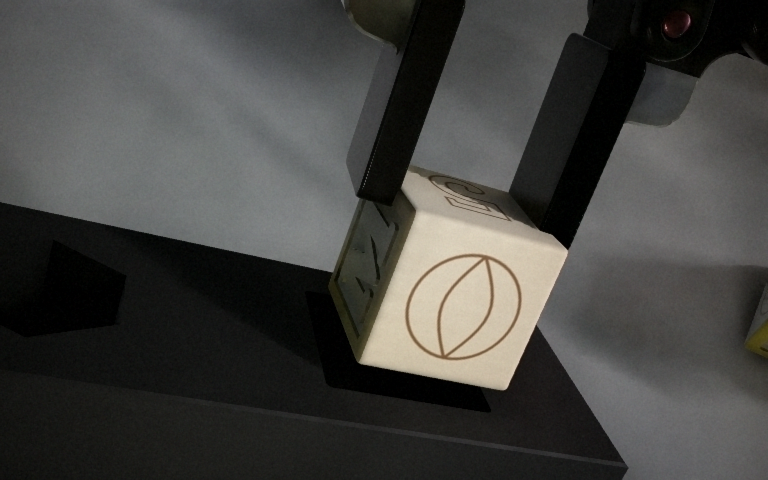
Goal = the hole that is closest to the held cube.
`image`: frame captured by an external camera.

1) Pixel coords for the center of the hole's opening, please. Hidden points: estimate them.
(393, 348)

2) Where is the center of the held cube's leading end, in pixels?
(412, 338)

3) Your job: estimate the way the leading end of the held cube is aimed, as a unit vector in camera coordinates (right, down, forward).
[-0.34, 0.89, 0.32]

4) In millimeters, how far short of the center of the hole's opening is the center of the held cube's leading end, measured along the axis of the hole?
3.2 mm

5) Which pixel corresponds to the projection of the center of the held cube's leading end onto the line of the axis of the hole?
(399, 335)

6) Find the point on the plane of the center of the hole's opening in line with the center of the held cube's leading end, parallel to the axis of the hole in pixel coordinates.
(406, 351)

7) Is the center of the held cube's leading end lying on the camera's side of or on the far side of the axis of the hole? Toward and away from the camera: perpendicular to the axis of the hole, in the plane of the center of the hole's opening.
Far side

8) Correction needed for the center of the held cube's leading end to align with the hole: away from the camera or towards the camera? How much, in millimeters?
1.1 mm towards

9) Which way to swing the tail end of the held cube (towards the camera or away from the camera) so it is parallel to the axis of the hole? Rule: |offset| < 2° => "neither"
Towards

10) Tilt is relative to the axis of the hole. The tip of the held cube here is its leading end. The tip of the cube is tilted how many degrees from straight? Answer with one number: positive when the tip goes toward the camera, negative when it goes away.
+4°

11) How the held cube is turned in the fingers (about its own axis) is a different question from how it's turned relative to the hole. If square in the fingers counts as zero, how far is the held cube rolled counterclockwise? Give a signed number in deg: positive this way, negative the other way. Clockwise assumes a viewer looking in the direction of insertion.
6

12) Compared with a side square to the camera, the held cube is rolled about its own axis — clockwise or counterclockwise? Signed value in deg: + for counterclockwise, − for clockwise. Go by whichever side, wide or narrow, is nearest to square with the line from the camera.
26
